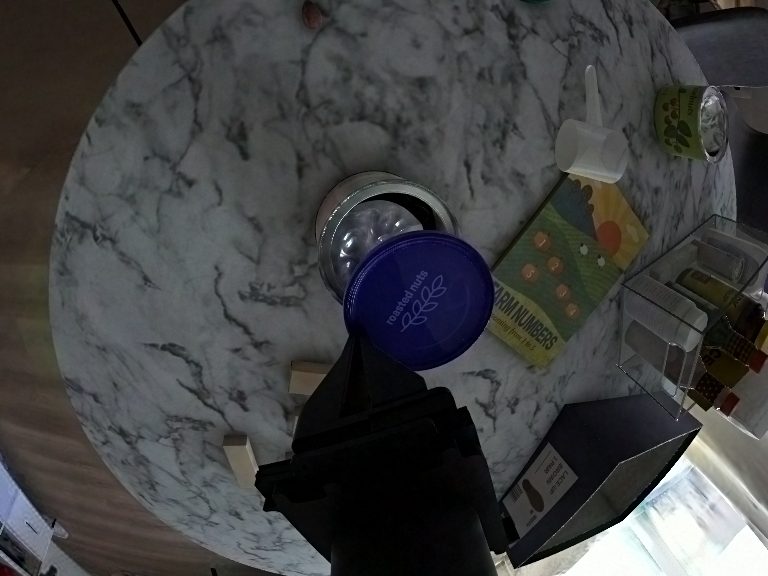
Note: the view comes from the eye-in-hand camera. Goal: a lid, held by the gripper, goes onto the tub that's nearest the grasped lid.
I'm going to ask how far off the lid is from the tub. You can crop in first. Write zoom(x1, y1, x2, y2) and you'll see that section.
zoom(200, 100, 590, 490)
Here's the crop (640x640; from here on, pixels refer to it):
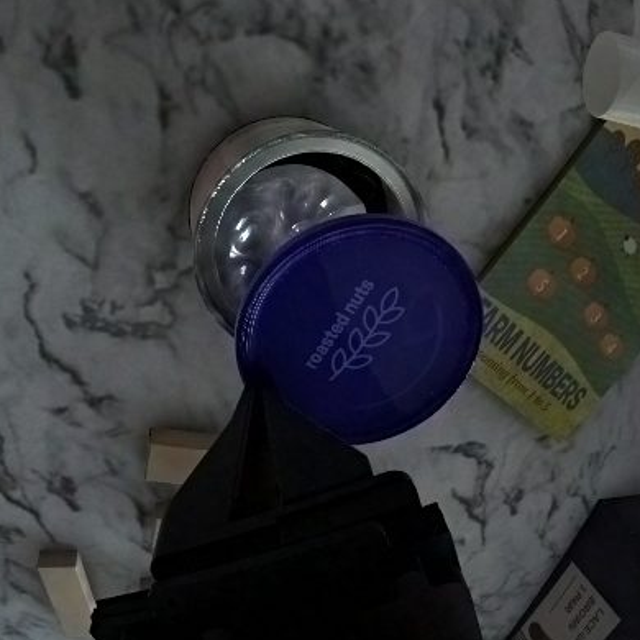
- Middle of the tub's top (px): [316, 252]
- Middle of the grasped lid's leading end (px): [361, 335]
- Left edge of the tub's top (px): [192, 262]
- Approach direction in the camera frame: [-0.21, -0.40, 0.89]
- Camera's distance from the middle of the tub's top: 19.6 cm
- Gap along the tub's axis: 13.9 mm
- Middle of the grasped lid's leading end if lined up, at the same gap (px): [326, 266]
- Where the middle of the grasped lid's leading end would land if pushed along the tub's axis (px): [349, 318]
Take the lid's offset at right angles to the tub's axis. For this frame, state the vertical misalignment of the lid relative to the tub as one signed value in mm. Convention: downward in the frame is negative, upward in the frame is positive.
-26.4 mm
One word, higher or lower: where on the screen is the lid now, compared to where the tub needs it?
lower
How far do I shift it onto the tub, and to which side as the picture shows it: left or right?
12.9 mm to the left
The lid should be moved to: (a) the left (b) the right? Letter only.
a
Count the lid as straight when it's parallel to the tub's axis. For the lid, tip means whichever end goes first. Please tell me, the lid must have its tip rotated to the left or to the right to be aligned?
To the left.
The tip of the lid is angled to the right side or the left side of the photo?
It is angled to the right side.
